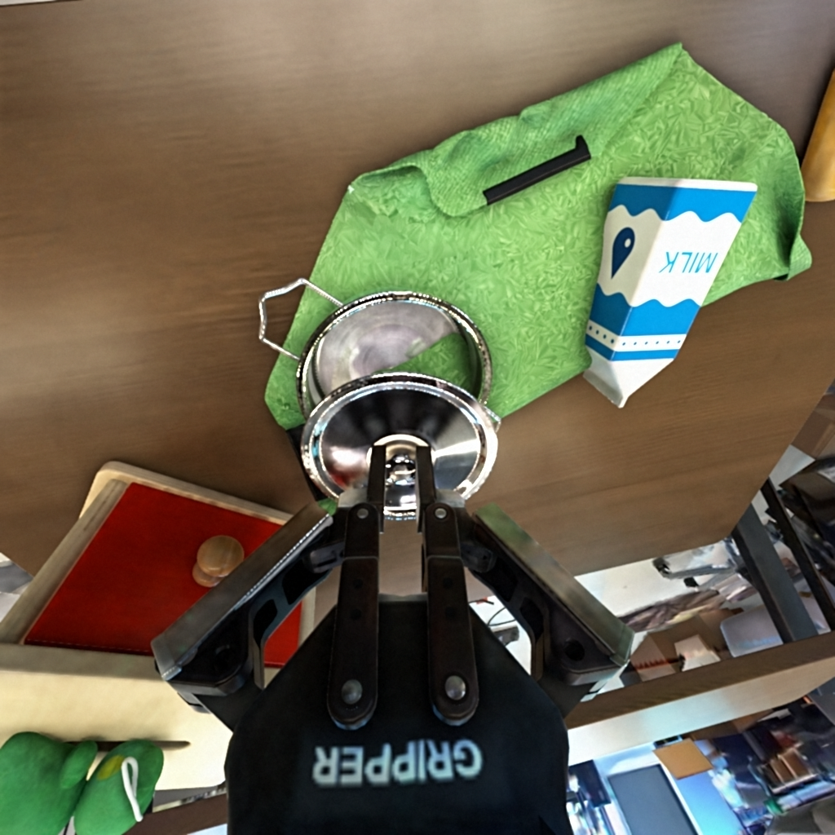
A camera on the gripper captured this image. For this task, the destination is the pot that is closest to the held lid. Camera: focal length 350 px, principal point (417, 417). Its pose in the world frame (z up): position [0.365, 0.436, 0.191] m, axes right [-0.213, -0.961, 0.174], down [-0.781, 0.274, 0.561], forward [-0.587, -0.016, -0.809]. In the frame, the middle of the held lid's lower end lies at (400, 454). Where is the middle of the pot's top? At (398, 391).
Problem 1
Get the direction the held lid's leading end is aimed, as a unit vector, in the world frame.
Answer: [0.00, -0.14, -0.99]

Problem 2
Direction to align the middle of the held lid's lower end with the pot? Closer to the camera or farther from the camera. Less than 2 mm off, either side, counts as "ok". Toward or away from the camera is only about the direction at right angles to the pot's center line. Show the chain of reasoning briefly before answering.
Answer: Leading end at (400, 454), pot at (398, 391)
Gap along the axis ≈ 12.9 mm
Pushed straight on, it lands at (397, 439)
Its miss has a component of 46.0 px farther from the camera
Scale that way ≈ 1.56 px/mm
Offset = 46.0 / 1.56 = 29.5 mm
Answer: closer

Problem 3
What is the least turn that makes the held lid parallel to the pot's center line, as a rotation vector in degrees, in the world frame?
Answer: [8, 0, 0]

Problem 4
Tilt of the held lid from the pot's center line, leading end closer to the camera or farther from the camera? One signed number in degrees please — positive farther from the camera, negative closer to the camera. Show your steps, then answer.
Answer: Leading end at (400, 454)
10 mm back along its center line: (400, 468)
If it were straight, that would be at (403, 467)
The difference has a component of 0.2 px farther from the camera
At about 1.48 px/mm, that's 0.2 / 1.48 = 0.1 mm
Its rear end leans asin(0.1 / 10) = 1° that way, so its leading end points closer to the camera
Answer: -1

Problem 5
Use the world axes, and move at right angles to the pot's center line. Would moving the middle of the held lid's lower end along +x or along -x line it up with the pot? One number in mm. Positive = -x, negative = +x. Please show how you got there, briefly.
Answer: Move right ≈ 6.4 mm, along [-0.06, -1.00, 0.00]
Move farther from the camera ≈ -29.4 mm, along [-1.00, 0.06, 0.00]
x: 6.4 × -0.06 + -29.4 × -1.0 = 29.0 mm
Answer: -29.0

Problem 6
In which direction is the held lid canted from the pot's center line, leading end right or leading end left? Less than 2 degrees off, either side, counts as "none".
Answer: right

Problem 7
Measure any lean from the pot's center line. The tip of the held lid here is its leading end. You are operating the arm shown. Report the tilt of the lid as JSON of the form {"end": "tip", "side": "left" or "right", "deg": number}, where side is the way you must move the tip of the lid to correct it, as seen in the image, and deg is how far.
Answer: {"end": "tip", "side": "left", "deg": 8}

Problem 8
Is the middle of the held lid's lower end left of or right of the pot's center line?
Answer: left

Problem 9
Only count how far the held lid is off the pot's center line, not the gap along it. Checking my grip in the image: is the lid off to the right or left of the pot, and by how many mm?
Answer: Left, 6.4 mm

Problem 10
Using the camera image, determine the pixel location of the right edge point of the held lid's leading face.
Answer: (496, 441)

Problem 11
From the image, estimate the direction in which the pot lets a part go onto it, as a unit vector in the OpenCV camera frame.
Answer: [-0.17, -0.56, 0.81]

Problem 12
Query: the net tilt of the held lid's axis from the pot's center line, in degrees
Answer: 8 degrees
